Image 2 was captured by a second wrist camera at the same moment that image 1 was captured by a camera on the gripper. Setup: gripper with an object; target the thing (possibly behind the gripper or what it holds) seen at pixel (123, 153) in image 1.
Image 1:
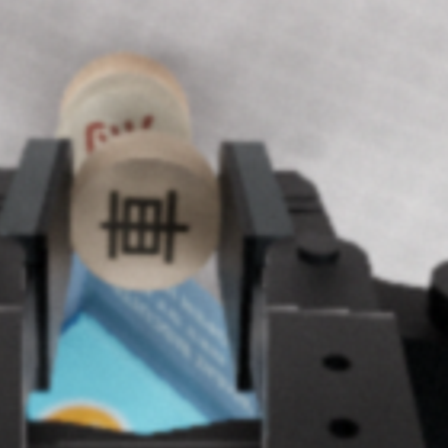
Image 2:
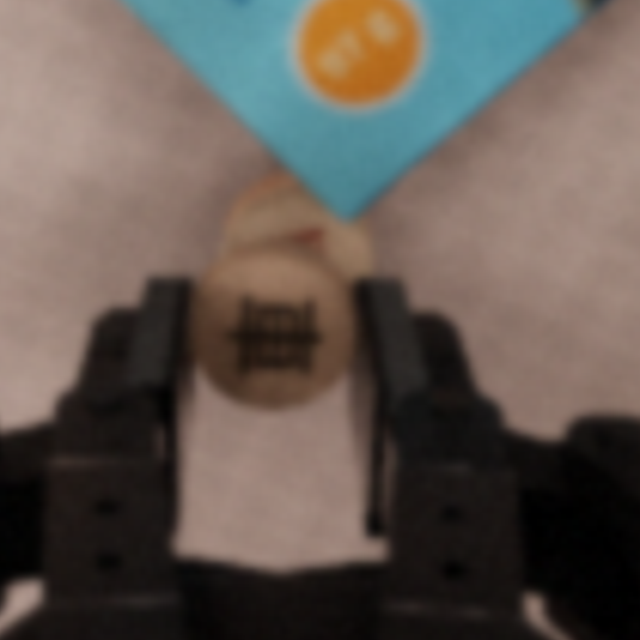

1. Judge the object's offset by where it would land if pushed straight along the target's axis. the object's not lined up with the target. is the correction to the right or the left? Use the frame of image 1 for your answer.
to the left
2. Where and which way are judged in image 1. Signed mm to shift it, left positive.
3.8 mm
